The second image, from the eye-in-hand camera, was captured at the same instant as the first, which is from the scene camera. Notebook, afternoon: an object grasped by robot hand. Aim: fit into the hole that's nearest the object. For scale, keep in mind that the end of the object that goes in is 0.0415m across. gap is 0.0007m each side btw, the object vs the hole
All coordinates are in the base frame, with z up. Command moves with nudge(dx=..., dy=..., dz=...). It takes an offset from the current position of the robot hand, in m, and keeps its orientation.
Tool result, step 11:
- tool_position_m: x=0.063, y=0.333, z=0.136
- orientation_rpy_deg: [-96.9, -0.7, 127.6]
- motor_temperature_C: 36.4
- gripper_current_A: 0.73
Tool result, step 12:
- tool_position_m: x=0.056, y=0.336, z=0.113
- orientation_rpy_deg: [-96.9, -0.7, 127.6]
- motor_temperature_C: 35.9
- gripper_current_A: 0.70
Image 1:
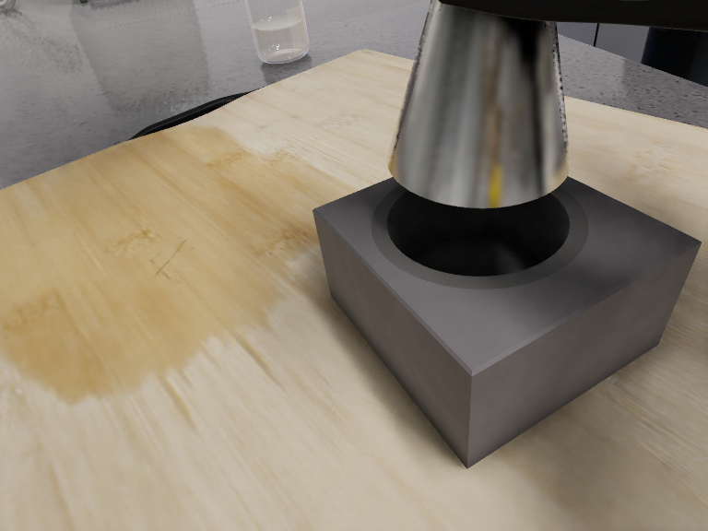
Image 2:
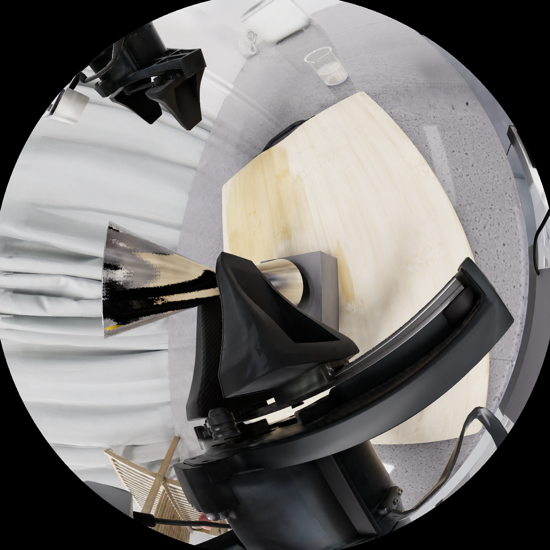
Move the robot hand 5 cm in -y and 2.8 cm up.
nudge(dx=0.000, dy=-0.050, dz=0.028)
